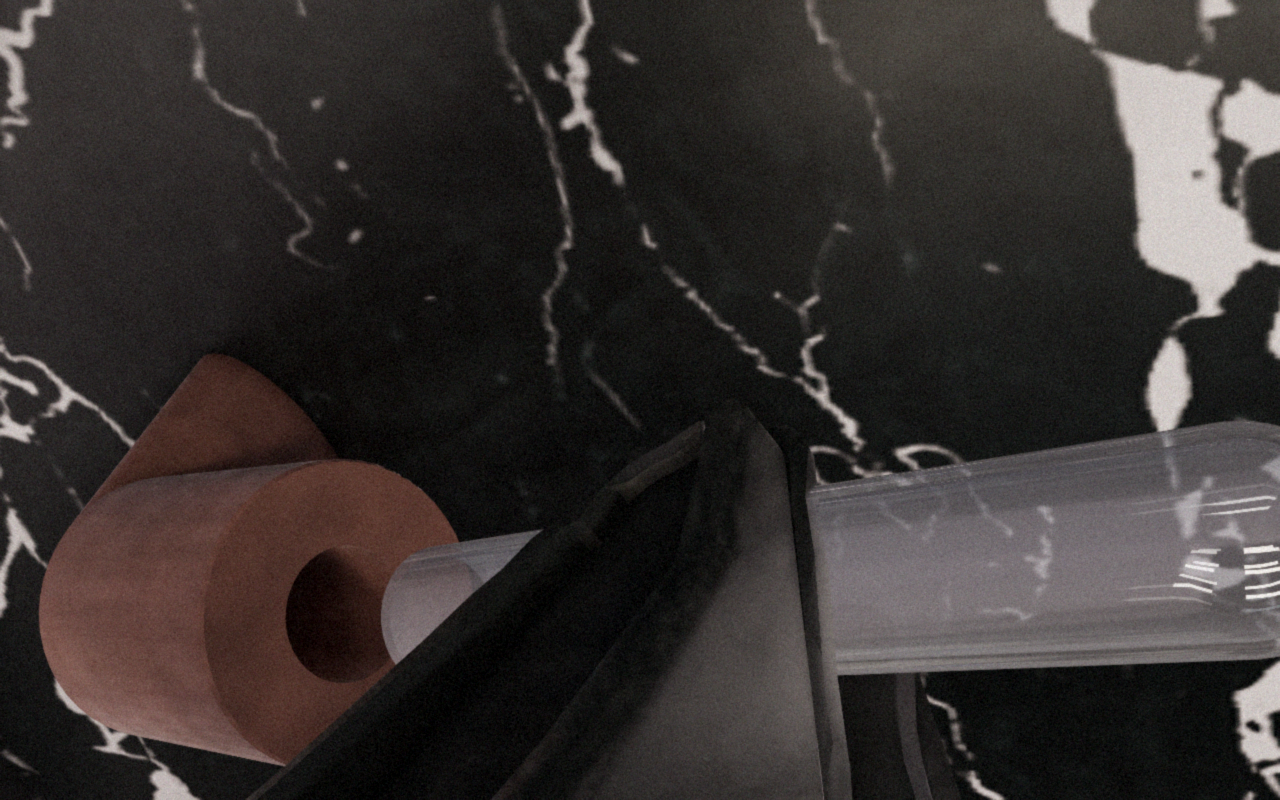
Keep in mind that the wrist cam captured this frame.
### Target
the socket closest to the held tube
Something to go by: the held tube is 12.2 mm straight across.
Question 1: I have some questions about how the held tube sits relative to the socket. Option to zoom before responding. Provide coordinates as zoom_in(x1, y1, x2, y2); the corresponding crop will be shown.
zoom_in(140, 430, 510, 800)
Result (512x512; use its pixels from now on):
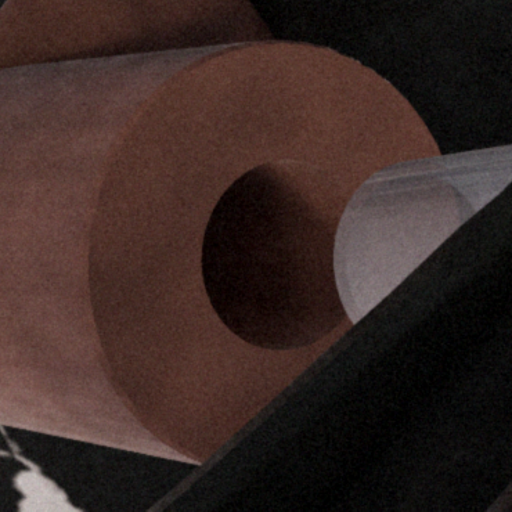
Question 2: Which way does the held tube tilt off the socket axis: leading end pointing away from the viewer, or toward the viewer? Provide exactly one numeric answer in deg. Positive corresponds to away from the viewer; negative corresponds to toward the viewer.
+1
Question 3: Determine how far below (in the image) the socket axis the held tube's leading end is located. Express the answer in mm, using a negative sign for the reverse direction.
-0.1
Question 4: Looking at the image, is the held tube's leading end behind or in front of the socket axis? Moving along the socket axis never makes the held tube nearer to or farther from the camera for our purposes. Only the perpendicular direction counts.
In front
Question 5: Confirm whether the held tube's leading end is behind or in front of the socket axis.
In front
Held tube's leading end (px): (419, 259)
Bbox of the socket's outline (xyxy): [201, 159, 367, 350]
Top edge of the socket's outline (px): (293, 159)
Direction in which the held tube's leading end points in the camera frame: [-0.66, 0.16, 0.74]
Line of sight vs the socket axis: 31 degrees
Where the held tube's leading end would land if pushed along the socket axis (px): (262, 252)
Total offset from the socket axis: 1.9 mm
